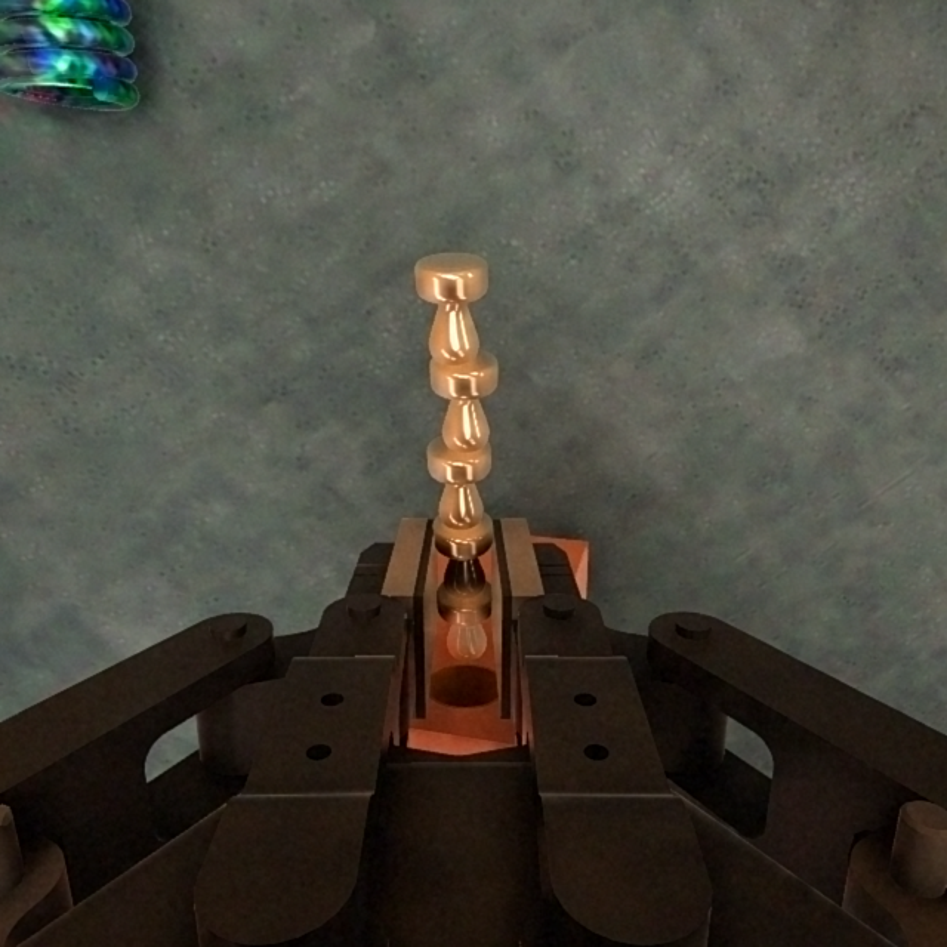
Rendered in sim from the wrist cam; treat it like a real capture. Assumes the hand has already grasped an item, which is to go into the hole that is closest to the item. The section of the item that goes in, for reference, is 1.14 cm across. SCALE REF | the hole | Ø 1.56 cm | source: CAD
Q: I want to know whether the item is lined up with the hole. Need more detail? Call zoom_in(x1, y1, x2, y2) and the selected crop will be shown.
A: zoom_in(300, 430, 640, 770)
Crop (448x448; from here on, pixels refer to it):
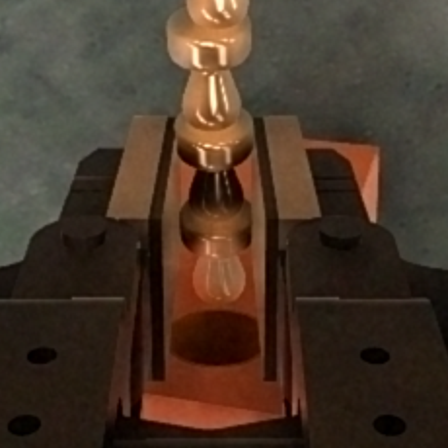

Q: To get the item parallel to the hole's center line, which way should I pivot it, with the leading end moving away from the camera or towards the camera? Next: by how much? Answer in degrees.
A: Towards, 14°

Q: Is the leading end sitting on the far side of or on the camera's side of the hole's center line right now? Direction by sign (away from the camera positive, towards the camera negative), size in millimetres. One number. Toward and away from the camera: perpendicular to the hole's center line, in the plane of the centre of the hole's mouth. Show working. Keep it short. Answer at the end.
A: Leading end at [219, 292], hole at [217, 337]
Gap along the axis ≈ 5.9 mm
Pushed straight in, it lands at [219, 324]
Its miss has a component of 12.5 px away from the camera
Scale that way ≈ 3.42 px/mm
Offset = 12.5 / 3.42 = 3.7 mm
Final answer: 3.7

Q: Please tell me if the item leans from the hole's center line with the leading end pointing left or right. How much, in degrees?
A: Right, 1°
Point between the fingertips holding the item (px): [215, 196]
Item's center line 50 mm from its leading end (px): [209, 16]
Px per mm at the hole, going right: 6.4
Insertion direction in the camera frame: [0.00, 0.95, 0.30]
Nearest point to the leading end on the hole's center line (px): [217, 303]
